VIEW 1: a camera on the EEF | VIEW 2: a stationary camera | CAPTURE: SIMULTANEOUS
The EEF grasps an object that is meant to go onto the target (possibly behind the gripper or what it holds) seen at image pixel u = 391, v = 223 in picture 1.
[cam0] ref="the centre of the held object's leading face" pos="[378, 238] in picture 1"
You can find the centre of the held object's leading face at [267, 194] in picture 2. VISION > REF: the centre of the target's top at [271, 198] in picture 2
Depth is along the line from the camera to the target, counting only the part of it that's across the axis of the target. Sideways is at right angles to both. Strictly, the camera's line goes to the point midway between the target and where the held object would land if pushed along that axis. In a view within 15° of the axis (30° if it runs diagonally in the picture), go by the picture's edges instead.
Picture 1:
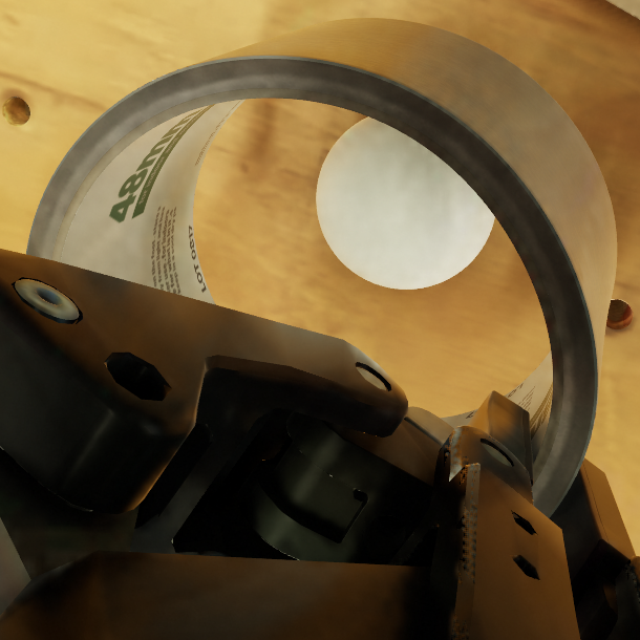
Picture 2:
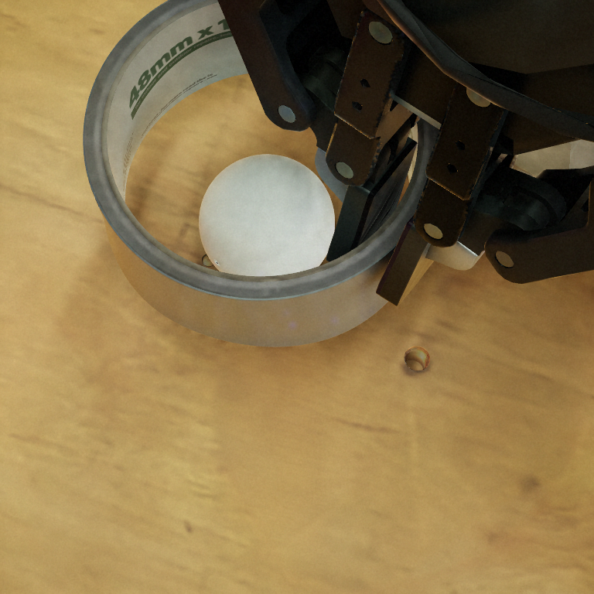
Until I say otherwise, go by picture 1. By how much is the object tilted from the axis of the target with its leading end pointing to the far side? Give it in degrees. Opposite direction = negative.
-4

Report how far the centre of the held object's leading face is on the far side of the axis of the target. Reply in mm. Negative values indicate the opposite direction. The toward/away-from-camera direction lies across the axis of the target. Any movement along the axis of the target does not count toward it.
1.9

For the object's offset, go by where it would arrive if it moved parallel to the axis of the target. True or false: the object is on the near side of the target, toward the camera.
False

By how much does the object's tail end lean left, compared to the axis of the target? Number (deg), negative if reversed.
4

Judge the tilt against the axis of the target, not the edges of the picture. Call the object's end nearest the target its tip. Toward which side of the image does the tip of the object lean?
Right

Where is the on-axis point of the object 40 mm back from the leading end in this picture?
[305, 319]

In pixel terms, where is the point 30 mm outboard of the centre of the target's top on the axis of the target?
[360, 274]

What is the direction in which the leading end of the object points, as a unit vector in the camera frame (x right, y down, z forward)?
[0.25, -0.21, 0.94]

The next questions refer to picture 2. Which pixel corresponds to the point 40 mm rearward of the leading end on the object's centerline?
[262, 140]

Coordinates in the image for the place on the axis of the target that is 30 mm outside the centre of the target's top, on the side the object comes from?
[279, 157]

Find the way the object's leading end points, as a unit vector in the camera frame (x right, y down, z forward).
[0.02, 0.30, 0.95]

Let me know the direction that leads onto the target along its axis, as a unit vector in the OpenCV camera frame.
[-0.08, 0.32, 0.94]

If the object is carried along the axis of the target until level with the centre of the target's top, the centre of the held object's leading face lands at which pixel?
[266, 202]

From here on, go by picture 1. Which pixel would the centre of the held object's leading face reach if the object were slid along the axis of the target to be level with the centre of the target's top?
[384, 229]

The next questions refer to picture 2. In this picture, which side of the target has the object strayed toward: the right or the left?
It has strayed toward the left.

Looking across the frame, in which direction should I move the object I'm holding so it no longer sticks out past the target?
To the right.

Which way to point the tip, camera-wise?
Toward the camera.
